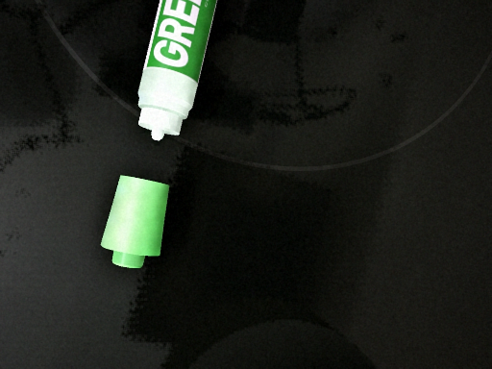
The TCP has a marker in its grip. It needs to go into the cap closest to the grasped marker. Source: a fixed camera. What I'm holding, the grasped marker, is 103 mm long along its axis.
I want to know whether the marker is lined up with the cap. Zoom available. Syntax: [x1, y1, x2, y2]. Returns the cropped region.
[60, 0, 300, 240]
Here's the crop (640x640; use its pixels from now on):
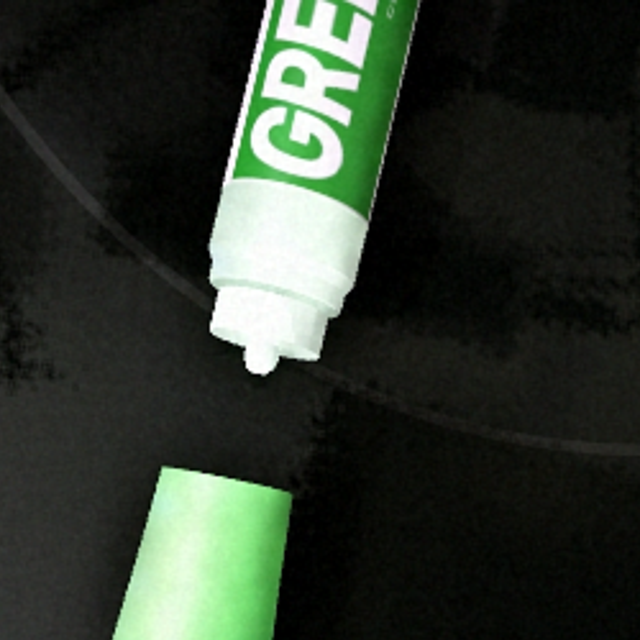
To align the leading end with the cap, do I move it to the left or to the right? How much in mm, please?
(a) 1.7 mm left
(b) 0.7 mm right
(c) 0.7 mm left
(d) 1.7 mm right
c
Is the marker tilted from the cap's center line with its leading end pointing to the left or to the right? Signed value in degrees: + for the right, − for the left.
-1
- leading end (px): [257, 373]
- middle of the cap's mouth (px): [228, 480]
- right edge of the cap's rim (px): [287, 492]
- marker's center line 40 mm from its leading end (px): [330, 61]
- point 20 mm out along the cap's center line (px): [262, 322]
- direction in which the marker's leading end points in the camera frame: [-0.21, 0.97, -0.07]
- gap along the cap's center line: 13.4 mm
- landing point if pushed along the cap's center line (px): [234, 481]
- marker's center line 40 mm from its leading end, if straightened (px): [324, 60]
